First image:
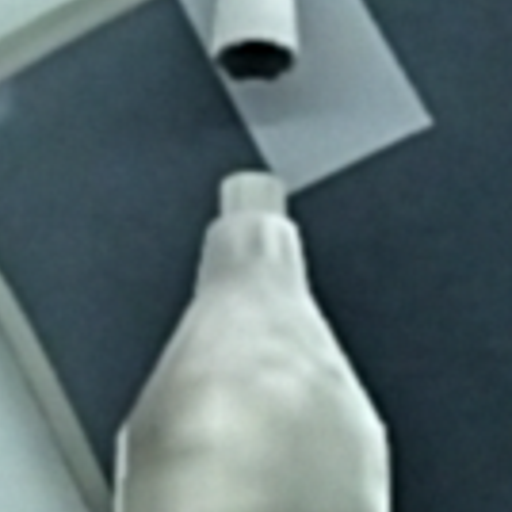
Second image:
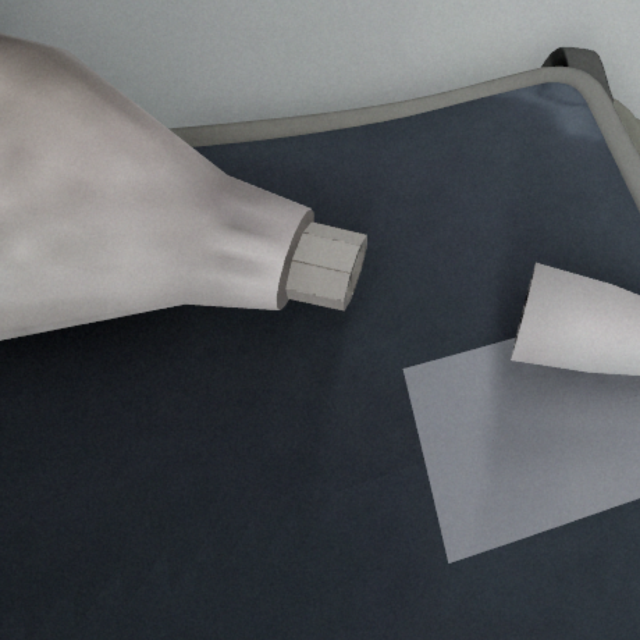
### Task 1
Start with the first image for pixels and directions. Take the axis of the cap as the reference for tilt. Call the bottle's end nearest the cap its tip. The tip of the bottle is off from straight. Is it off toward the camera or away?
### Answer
away

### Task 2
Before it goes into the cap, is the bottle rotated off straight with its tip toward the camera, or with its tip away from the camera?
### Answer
It's rotated with its tip away from the camera.

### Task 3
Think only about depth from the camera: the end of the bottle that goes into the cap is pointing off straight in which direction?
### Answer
Away from the camera
